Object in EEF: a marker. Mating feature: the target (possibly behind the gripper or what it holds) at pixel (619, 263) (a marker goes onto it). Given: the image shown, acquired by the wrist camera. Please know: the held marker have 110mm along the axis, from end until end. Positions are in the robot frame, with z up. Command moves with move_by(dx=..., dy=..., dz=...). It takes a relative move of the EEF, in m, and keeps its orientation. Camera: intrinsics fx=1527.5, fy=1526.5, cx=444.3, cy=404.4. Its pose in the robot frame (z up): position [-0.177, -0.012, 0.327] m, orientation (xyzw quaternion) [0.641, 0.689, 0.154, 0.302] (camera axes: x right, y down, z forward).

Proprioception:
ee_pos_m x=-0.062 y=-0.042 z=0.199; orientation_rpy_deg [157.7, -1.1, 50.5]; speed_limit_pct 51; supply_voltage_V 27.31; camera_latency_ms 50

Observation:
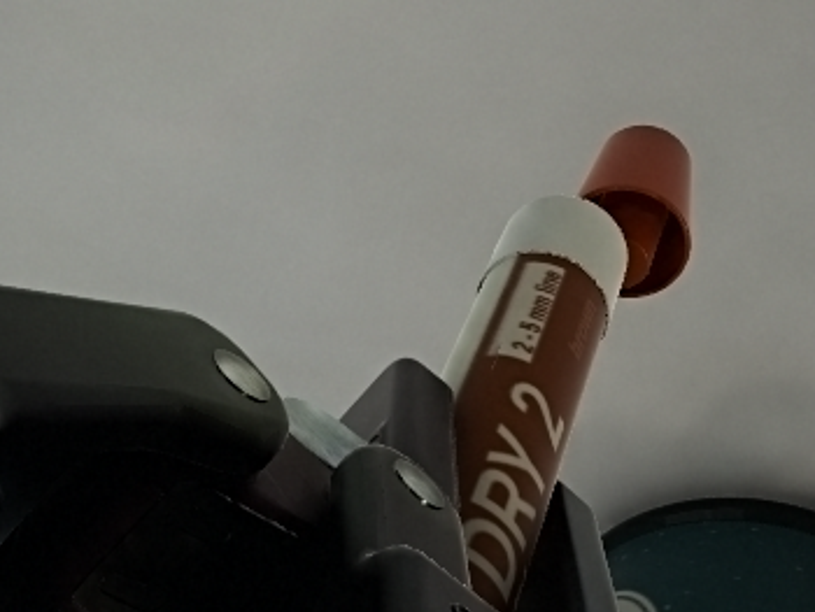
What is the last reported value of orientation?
[157.7, -1.1, 50.5]
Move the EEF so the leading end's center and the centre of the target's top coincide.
move_by(dx=0.004, dy=0.007, dz=-0.004)
